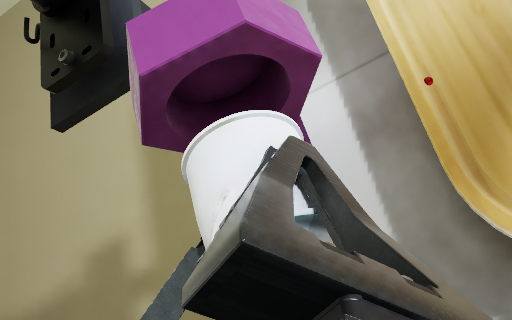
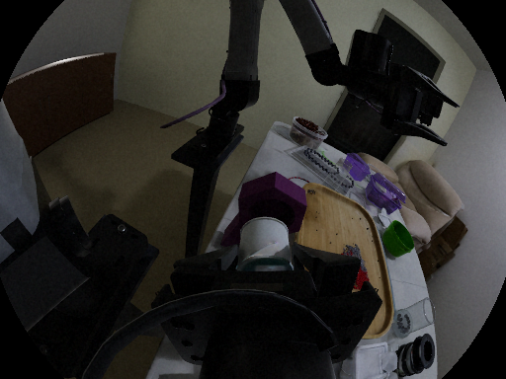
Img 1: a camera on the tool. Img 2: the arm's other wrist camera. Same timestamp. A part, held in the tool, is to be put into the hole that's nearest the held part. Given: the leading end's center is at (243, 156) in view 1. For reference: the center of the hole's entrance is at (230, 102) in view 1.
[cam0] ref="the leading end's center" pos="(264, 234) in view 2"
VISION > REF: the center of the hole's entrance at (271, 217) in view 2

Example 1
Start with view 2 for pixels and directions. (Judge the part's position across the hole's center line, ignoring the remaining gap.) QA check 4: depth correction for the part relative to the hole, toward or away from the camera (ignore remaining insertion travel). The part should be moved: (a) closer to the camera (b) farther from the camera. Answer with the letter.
a
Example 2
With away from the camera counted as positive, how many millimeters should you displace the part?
-2.2 mm
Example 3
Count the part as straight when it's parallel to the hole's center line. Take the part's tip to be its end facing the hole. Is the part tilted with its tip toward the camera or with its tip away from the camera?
It's tilted 5° with its tip away from the camera.
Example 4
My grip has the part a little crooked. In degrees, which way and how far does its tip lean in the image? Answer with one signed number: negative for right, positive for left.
5°
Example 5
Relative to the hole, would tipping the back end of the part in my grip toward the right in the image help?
No
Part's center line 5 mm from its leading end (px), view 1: (247, 166)
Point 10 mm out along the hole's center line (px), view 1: (237, 121)
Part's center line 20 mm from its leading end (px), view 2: (264, 249)
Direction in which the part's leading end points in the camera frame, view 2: [0.04, -0.55, 0.83]
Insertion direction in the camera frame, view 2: [0.14, -0.62, 0.77]
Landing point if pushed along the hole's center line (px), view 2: (266, 218)
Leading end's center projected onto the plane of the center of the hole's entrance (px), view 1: (227, 111)
